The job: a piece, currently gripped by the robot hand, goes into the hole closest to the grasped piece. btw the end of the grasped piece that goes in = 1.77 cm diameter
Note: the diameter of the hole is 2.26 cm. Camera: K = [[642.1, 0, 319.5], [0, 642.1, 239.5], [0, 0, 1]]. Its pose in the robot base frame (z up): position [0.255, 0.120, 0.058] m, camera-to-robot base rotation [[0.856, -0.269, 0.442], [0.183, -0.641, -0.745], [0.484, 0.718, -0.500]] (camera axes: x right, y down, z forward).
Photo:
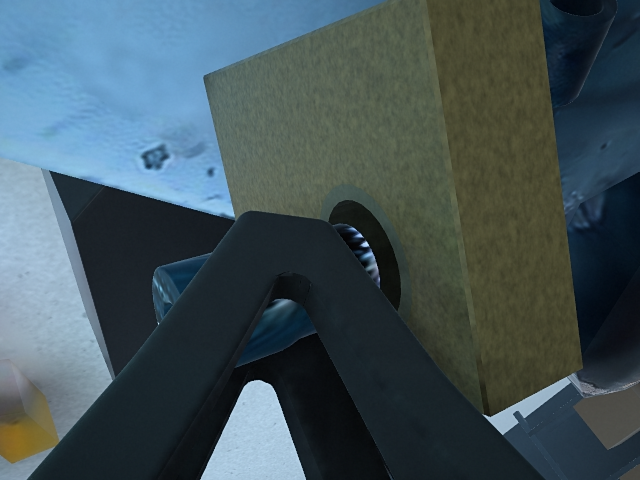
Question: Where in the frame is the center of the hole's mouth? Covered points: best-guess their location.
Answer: [361, 263]
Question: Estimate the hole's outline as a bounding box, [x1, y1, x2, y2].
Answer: [327, 200, 400, 324]
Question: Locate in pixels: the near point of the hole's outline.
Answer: [394, 251]
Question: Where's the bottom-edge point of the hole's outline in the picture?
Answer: [382, 325]
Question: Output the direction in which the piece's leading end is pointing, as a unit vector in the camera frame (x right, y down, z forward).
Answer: [0.84, -0.23, 0.49]
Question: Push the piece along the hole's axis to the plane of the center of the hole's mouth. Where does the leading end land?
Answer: [361, 265]
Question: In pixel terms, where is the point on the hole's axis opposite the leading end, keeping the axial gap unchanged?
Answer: [351, 266]
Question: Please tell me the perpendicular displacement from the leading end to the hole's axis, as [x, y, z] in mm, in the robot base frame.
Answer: [0.0, 0.4, -0.3]
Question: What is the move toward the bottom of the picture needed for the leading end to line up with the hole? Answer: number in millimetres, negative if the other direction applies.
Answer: -0.4
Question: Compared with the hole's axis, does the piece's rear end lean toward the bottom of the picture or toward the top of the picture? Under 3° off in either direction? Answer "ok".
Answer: ok
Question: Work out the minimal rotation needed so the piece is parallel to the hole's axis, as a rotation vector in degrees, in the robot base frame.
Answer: [0, -1, 4]
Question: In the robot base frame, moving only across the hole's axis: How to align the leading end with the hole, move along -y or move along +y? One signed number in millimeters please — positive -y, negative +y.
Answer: -0.4
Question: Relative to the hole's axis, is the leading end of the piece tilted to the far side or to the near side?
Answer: far side
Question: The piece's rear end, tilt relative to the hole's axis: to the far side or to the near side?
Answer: near side
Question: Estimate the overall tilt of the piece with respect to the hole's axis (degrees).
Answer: 4°
